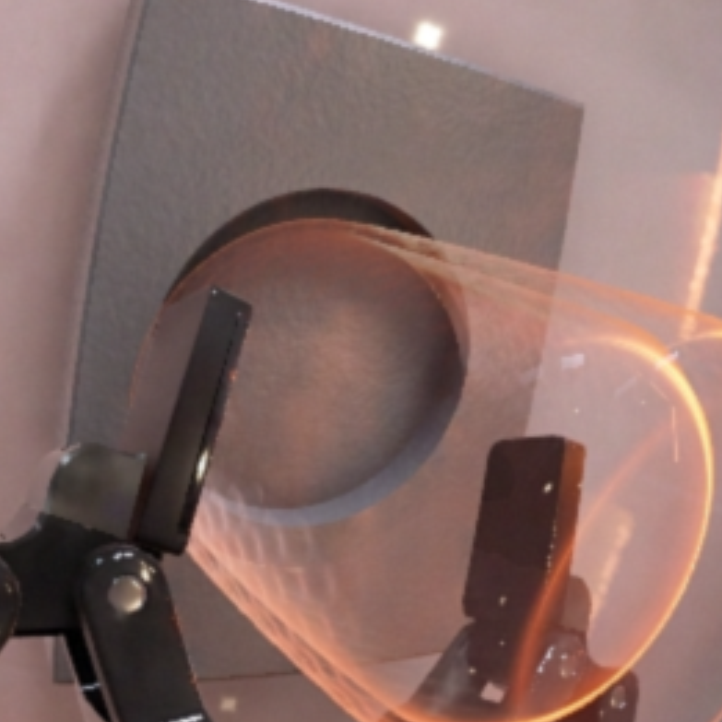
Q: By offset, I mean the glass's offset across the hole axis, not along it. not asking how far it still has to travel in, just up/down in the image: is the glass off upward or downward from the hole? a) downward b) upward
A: a

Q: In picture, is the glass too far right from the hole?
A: No

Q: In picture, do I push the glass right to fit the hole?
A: Yes

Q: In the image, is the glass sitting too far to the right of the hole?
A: No

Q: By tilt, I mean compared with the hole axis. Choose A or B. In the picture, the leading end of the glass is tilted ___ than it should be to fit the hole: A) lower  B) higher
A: A

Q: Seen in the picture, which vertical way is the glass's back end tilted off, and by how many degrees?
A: Up, 2°

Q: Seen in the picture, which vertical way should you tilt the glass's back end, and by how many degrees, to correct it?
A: Down, 2°
